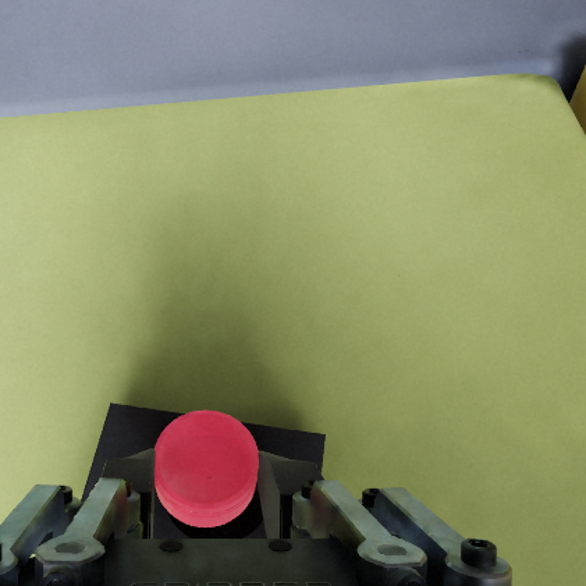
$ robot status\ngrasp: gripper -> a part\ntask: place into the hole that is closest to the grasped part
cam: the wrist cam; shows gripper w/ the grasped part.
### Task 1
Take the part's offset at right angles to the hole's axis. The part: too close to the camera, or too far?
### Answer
Too far

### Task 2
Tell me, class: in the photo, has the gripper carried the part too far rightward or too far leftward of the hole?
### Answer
It has carried it too far leftward.

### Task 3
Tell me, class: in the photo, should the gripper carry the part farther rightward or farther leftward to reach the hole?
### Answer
It should carry it farther rightward.

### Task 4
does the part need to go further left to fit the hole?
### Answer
no

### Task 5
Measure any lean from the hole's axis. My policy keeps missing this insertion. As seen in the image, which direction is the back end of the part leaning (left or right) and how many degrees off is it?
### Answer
Right, 3.8 degrees

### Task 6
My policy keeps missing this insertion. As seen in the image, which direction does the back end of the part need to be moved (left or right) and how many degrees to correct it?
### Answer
Left, 3.8 degrees

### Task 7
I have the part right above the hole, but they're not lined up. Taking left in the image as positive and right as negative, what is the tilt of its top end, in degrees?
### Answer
-3.8°
